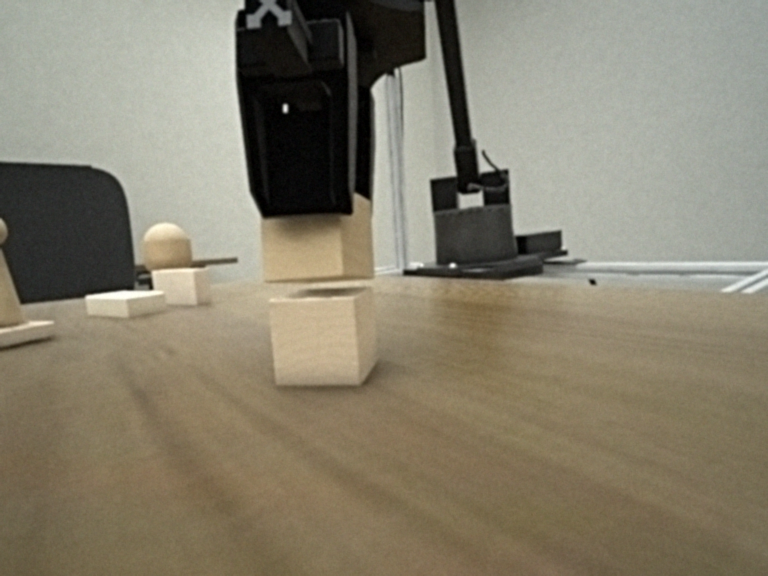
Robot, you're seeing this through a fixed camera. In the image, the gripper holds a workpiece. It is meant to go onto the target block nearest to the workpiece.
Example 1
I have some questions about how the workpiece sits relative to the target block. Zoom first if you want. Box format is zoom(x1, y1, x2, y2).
zoom(230, 180, 410, 360)
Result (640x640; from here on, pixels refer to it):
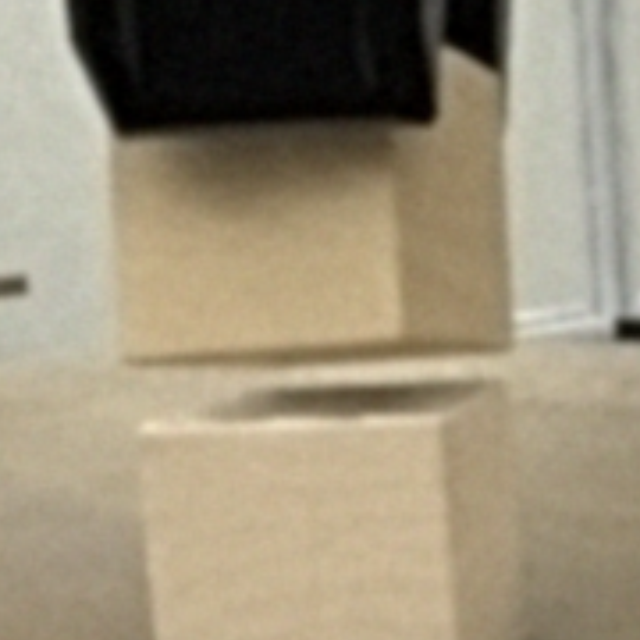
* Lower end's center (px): (328, 359)
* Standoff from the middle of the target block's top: 0.0040 m
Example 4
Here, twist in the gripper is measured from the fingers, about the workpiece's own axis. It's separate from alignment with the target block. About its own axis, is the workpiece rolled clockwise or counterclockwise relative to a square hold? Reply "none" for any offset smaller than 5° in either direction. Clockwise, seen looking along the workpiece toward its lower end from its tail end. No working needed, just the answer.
Clockwise
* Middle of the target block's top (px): (335, 400)
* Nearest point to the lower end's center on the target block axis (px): (331, 358)
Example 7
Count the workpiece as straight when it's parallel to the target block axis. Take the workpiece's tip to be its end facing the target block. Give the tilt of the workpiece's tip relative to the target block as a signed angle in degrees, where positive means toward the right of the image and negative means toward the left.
-2°
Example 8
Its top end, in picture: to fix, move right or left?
left
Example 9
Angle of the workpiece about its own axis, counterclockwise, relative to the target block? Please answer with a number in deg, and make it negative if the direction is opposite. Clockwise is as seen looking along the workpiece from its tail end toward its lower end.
-8
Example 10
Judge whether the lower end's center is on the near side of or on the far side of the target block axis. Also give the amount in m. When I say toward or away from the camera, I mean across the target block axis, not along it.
Unclear from this view: somewhere between 0.0100 m to the near side and 0.0040 m to the far side. A closer look or another angle would help.
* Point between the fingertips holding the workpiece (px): (331, 164)
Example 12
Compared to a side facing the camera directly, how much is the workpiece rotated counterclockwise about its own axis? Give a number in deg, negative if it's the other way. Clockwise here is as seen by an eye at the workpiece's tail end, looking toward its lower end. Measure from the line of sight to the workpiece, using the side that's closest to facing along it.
-27
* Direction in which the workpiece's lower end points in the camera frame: [0.05, 1.00, -0.02]
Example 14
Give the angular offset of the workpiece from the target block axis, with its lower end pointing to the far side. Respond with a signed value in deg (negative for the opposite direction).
-7
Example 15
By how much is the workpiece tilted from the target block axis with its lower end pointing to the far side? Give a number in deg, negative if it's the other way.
-7
